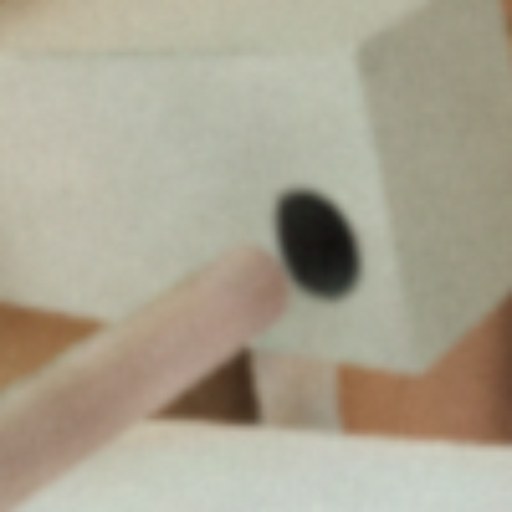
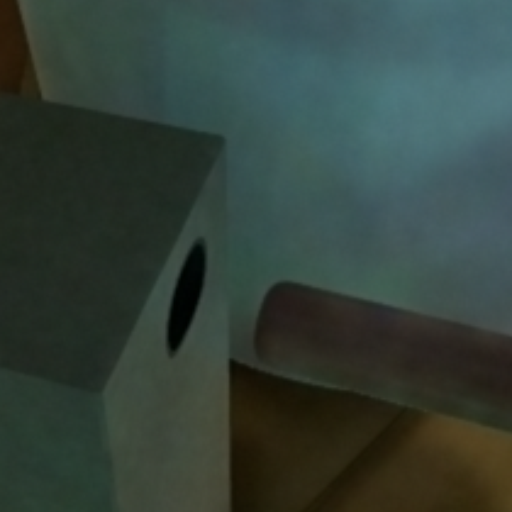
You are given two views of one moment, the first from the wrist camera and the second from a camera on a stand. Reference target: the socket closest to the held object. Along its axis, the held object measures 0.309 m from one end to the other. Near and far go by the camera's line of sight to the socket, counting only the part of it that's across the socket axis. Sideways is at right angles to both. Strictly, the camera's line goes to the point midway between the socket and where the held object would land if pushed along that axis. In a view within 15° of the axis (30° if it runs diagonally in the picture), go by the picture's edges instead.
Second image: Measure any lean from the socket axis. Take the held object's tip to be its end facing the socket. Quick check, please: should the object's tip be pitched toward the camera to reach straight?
No
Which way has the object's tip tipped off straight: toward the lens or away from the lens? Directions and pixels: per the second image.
Toward the lens, by 6°.
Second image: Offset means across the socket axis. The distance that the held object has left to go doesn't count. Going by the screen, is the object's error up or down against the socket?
The error is down on the screen.
